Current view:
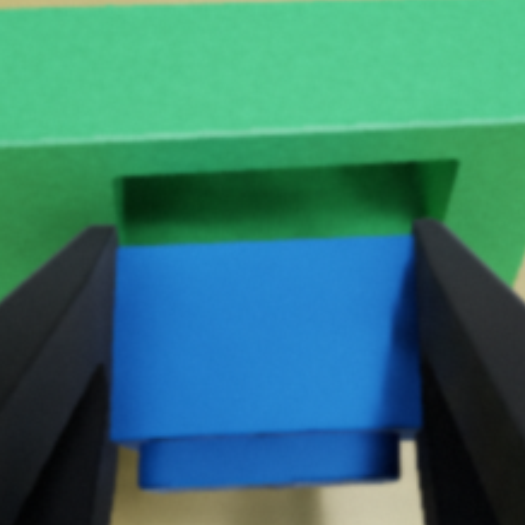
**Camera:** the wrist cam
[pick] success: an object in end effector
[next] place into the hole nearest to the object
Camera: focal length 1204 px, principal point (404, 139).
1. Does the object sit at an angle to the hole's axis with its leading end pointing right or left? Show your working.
Leading end at (270, 257)
20 mm back along its center line: (271, 447)
If it were straight, that would be at (287, 431)
The difference has a component of 18.6 px left
At about 9.99 px/mm, that's 18.6 / 9.99 = 1.9 mm
Its back end leans asin(1.9 / 20) = 5° that way, so its leading end points right
Answer: right
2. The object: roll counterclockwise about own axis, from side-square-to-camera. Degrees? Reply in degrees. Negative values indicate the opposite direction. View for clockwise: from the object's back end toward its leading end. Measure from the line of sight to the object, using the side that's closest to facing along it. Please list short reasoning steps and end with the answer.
Across its leading end, its midline runs from (125, 264) to (416, 251)
Square to the camera, that would run from (122, 260) to (415, 255)
So it's rolled about 6° counterclockwise
Answer: 6
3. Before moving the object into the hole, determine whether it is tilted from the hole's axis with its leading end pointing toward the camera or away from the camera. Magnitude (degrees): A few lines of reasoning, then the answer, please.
If it were straight, the object would be seen about 59° from end-on
It's seen about 77° from end-on
Its back end leans 77 - 59 = 18° away from the camera, so its leading end points toward the camera
Answer: toward, 18 deg
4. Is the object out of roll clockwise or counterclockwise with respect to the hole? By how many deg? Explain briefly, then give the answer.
Across its leading end, its midline runs from (125, 264) to (416, 251)
Matched to the hole, that would run from (121, 258) to (414, 257)
So it's rolled about 9° counterclockwise
Answer: counterclockwise, 9 deg
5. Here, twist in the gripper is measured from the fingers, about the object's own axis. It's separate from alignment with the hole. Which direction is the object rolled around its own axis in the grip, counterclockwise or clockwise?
counterclockwise
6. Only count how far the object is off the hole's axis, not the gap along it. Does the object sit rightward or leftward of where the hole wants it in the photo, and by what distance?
Leftward, 2.1 mm
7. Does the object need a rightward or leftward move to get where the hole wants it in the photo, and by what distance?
Rightward, 2.1 mm
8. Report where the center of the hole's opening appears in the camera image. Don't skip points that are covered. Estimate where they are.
(286, 220)
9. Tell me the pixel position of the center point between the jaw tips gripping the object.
(267, 269)
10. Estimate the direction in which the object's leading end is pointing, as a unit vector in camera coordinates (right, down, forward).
[-0.04, -0.95, 0.32]
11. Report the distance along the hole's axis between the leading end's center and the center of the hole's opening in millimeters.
4.5 mm
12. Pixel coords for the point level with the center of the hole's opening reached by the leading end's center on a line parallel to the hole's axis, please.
(267, 223)
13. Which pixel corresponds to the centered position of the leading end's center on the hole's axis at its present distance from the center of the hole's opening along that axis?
(290, 255)
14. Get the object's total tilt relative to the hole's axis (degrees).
18 deg
